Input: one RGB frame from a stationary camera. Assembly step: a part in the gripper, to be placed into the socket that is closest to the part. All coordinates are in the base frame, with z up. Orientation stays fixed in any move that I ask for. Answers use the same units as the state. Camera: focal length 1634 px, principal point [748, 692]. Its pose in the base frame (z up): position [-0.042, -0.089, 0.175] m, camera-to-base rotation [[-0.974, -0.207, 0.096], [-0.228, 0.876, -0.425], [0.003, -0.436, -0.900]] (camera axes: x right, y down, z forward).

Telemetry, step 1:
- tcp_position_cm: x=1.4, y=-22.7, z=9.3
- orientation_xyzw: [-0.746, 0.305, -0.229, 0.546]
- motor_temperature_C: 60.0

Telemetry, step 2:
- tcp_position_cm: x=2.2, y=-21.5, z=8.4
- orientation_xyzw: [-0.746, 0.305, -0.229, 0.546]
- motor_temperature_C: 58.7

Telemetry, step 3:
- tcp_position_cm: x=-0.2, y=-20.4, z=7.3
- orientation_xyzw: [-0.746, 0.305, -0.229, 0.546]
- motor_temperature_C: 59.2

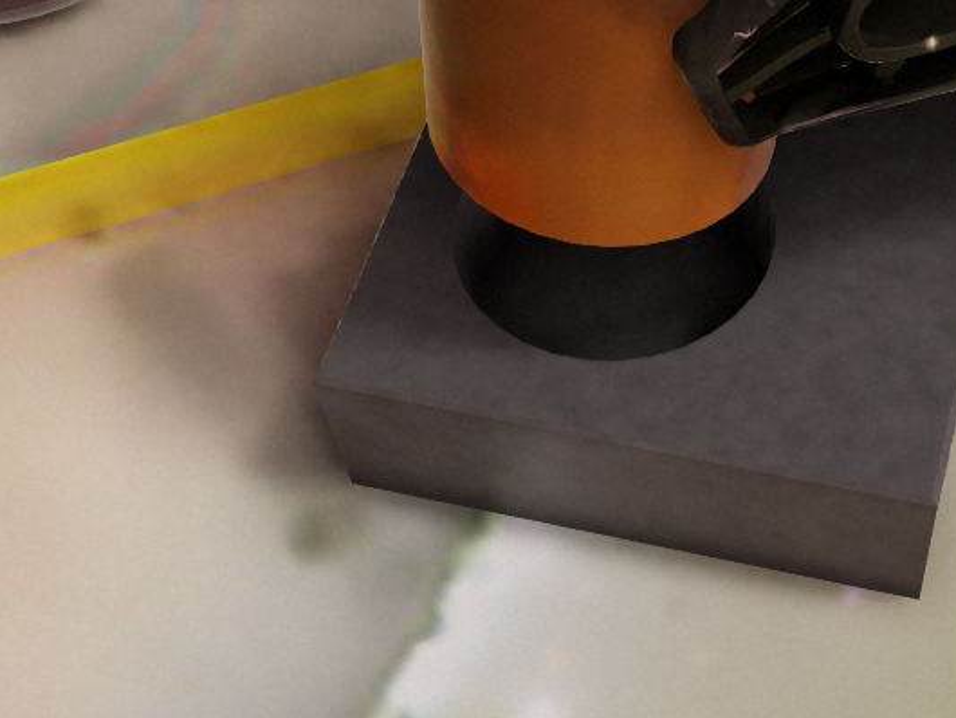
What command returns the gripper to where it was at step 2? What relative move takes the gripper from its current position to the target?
x=2.4, y=-1.1, z=1.1
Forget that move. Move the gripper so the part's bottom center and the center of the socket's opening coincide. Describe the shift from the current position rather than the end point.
x=0.0, y=-0.1, z=-1.7
